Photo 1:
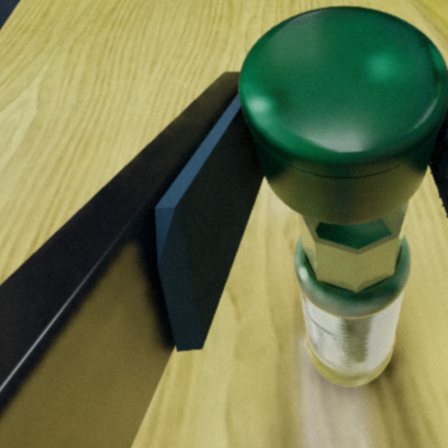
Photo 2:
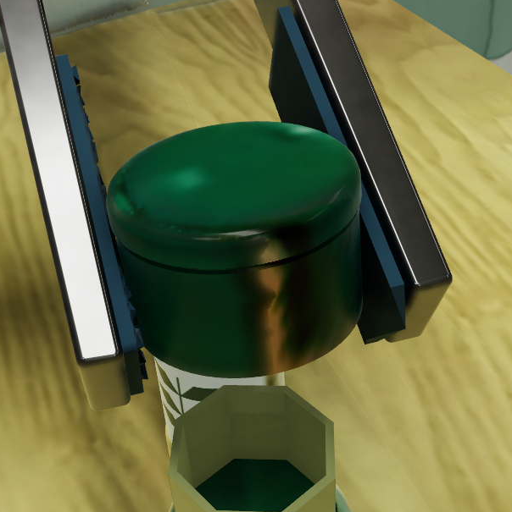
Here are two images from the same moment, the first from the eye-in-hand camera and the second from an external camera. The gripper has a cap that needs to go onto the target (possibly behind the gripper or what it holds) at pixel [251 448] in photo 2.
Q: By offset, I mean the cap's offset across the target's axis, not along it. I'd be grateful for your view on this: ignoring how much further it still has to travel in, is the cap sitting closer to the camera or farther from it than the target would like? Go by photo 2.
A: farther
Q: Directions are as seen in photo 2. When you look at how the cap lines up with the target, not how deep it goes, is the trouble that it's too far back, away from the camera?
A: Yes
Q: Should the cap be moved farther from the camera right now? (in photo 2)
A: No
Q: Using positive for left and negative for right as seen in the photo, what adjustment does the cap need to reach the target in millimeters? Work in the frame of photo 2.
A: +1.0 mm
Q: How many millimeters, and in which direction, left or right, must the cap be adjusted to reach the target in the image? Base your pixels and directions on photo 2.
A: 1.0 mm, left
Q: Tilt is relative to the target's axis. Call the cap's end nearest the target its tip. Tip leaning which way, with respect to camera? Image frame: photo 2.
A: Toward the camera.
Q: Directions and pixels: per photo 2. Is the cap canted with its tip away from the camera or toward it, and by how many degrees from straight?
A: Tip toward the camera, 9°
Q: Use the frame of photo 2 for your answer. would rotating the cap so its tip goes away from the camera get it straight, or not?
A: yes
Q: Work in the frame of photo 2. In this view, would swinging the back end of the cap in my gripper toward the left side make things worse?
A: Yes
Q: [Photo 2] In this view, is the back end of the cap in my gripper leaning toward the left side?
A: Yes
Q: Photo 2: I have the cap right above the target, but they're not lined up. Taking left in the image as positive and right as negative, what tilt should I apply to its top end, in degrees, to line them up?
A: -2°
